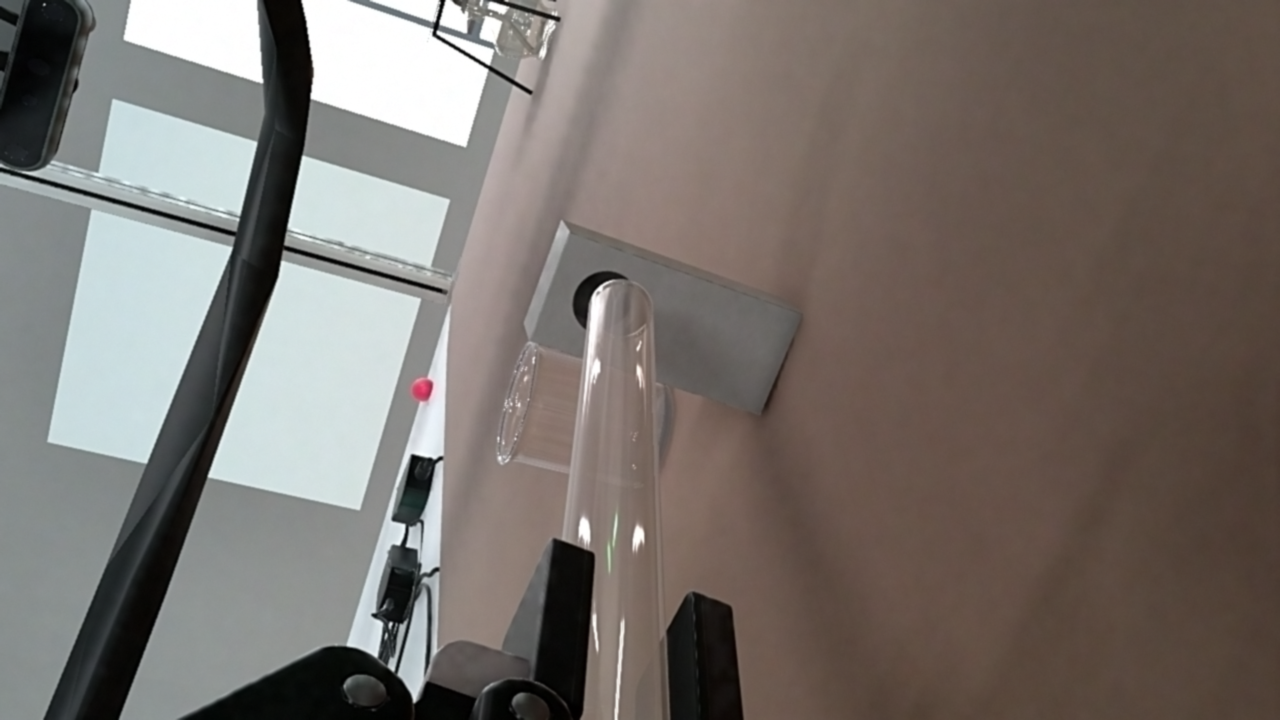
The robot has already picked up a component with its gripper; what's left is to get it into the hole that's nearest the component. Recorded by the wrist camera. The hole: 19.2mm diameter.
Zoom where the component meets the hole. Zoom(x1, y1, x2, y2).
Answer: zoom(490, 220, 720, 450)
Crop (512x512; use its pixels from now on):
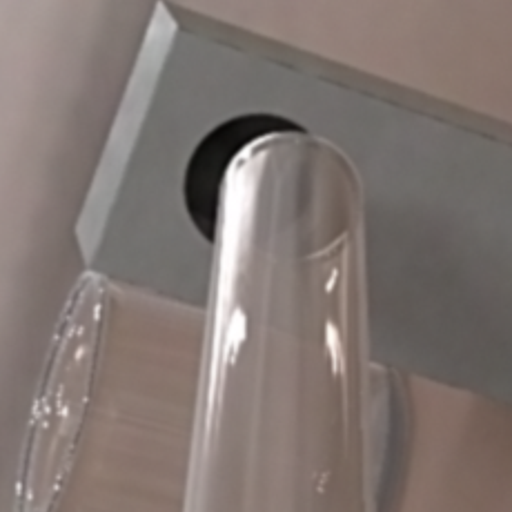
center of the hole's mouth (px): (257, 185)
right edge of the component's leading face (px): (363, 200)
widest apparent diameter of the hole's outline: 148 px
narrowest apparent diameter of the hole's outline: 141 px
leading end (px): (291, 199)
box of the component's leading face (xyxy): [220, 131, 362, 265]
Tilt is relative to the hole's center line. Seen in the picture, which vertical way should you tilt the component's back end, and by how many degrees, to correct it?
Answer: Up, 5°
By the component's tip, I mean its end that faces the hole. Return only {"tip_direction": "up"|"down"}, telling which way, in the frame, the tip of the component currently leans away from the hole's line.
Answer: {"tip_direction": "up"}
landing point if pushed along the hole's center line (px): (280, 182)
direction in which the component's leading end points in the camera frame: [0.00, -0.39, 0.92]
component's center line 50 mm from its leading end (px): (285, 360)
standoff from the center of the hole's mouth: 9 mm
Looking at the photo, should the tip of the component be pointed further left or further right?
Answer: It should be pointed further left.
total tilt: 12°
